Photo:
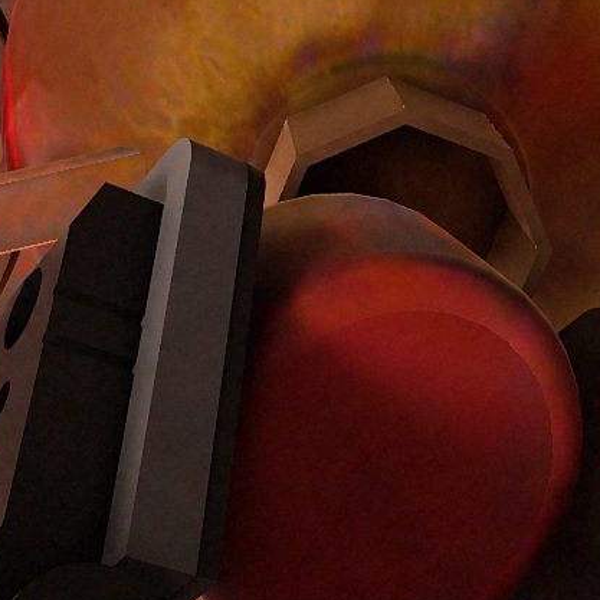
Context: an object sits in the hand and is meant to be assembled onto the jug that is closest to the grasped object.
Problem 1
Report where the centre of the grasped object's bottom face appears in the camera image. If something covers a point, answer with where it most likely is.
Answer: [317, 377]
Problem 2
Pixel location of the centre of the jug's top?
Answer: [405, 257]
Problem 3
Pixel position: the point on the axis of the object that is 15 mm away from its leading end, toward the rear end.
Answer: [369, 442]
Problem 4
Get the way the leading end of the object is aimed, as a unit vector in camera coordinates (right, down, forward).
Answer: [-0.40, -0.19, 0.90]
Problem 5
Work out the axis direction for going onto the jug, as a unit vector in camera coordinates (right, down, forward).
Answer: [-0.19, -0.18, 0.96]
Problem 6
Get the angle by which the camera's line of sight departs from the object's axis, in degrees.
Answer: 28
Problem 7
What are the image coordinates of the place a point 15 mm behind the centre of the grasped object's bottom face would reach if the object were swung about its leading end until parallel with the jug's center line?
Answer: [330, 444]
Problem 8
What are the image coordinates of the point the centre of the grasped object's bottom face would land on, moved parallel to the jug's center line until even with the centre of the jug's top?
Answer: [307, 328]
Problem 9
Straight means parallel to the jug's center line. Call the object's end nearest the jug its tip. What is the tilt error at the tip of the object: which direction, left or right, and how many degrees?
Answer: Left, 12°
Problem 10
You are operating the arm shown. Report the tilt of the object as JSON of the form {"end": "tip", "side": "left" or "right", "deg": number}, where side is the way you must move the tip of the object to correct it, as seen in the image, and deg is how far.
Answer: {"end": "tip", "side": "right", "deg": 12}
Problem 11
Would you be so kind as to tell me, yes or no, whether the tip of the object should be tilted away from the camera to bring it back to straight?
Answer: Yes
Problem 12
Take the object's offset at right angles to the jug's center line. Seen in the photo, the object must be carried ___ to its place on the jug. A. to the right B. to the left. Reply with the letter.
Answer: A
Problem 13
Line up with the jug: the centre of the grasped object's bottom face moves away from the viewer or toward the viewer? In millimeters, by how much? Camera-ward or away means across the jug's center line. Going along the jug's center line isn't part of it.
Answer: 4 mm toward
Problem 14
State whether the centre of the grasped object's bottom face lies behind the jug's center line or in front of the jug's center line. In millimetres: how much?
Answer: 4 mm behind
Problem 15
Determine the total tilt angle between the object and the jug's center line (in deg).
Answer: 13
